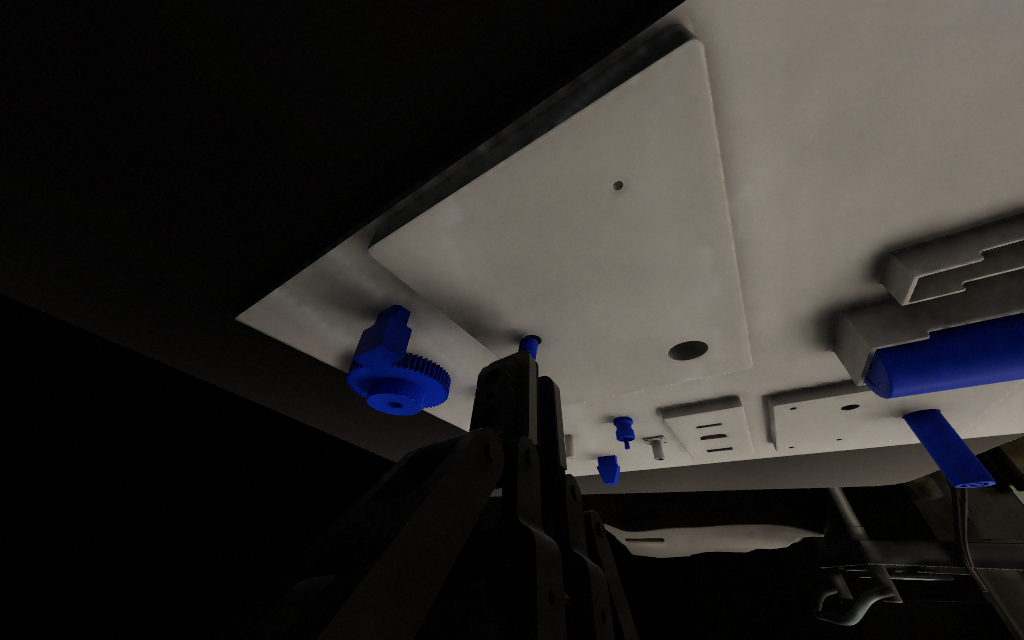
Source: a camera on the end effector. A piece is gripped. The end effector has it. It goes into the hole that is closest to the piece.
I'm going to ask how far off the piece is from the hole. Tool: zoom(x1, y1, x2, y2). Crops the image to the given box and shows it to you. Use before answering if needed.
zoom(470, 290, 570, 390)
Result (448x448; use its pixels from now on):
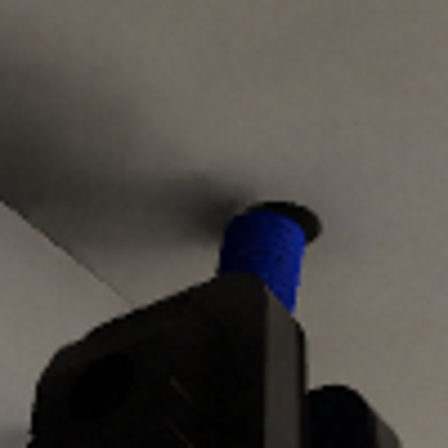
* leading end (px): (264, 236)
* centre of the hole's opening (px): (275, 228)
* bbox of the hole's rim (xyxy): [232, 203, 319, 252]
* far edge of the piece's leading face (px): (264, 261)
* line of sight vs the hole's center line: 56°
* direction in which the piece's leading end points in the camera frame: [0.18, -0.73, 0.66]
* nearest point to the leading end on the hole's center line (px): (275, 243)
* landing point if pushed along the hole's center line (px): (264, 221)
